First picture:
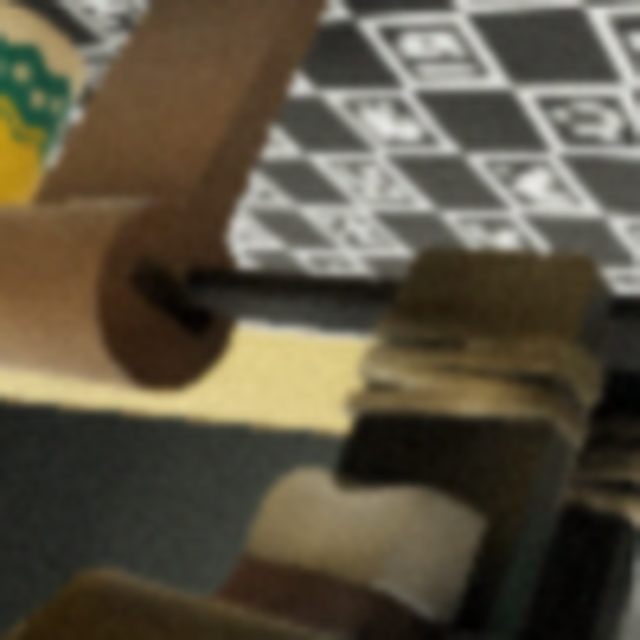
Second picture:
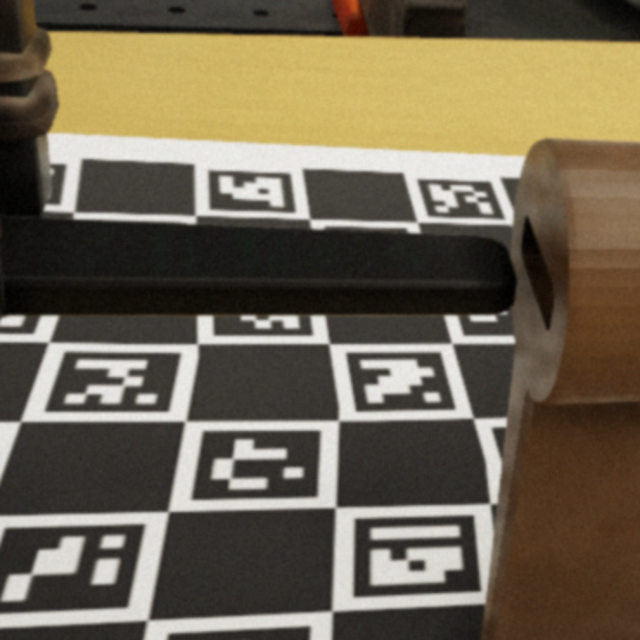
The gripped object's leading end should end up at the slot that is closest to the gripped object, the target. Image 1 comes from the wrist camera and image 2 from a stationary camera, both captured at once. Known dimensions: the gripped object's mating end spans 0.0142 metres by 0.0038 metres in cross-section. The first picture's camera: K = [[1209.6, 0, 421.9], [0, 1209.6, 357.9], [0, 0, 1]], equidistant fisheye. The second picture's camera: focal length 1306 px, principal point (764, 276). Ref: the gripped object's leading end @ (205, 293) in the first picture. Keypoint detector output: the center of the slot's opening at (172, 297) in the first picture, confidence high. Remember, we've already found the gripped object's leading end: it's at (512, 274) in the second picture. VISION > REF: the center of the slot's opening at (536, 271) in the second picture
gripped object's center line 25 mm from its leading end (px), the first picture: (341, 306)
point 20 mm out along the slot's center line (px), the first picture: (276, 304)
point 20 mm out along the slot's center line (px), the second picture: (325, 270)
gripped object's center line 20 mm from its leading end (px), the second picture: (306, 269)
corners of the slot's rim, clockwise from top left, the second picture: (526, 210), (555, 292), (548, 336), (520, 252)
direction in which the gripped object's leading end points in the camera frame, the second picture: [0.92, 0.02, 0.39]
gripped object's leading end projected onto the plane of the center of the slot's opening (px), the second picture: (526, 274)
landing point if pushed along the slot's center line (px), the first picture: (199, 293)
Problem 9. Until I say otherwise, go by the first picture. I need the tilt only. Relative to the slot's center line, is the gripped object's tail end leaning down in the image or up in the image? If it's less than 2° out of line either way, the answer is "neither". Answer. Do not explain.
neither
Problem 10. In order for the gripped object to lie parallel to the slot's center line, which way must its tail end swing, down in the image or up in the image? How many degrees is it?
up, 1°
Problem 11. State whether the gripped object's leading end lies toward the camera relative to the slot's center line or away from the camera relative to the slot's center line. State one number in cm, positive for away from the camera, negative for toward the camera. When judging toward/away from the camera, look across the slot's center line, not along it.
0.5
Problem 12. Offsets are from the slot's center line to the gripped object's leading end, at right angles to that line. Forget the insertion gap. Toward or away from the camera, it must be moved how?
Toward the camera
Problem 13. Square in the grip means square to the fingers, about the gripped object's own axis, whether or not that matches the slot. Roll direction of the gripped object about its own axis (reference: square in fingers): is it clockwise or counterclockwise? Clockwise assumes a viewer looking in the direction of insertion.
counterclockwise
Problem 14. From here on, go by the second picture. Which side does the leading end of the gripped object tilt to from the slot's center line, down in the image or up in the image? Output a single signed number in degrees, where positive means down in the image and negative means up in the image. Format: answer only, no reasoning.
1
